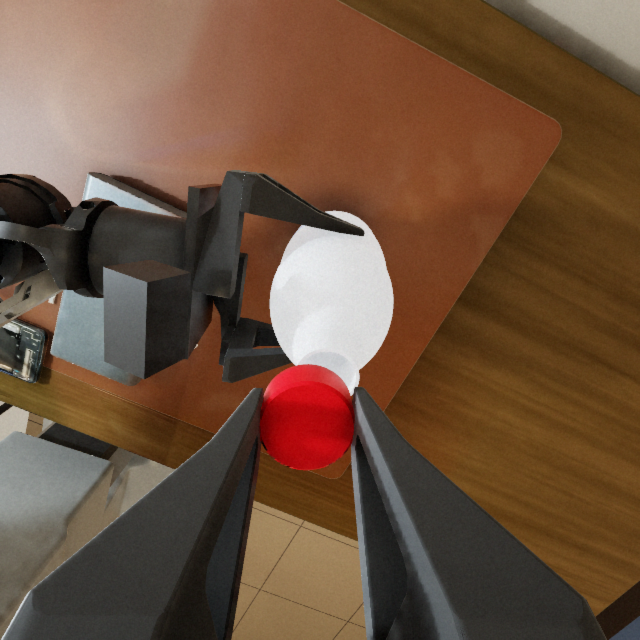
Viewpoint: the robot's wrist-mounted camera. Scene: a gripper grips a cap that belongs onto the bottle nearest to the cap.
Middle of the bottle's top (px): (326, 377)
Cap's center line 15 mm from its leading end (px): (307, 427)
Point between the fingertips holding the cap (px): (307, 401)
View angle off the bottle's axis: 29.8°
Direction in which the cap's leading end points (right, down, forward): [-0.03, -0.23, 0.97]
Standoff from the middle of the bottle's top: 13.9 mm
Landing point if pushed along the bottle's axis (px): (310, 385)
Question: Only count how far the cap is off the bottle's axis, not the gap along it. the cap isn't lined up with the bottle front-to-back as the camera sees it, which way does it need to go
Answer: forward, toward the camera
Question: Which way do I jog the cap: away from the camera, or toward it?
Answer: toward
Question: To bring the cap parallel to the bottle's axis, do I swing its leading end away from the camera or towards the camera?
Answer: Towards
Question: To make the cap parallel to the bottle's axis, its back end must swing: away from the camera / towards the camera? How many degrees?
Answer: Away, 8.1°
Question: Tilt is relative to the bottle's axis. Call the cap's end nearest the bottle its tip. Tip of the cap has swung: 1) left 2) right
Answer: 1
